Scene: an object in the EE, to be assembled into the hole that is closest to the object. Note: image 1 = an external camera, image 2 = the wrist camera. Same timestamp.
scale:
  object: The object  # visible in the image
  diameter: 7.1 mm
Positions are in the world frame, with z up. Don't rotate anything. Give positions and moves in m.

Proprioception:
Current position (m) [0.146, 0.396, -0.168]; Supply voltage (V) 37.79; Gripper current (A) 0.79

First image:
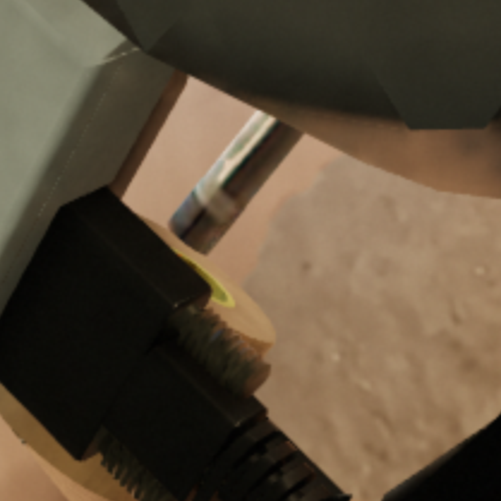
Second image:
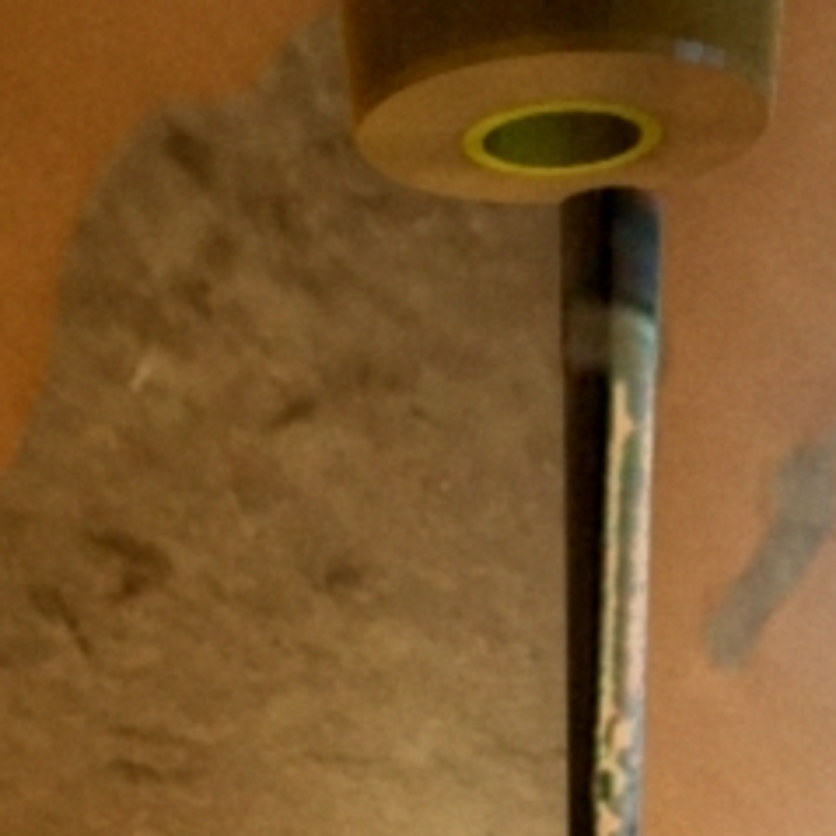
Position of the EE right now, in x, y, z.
[0.146, 0.396, -0.168]

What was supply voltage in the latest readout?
37.79 V
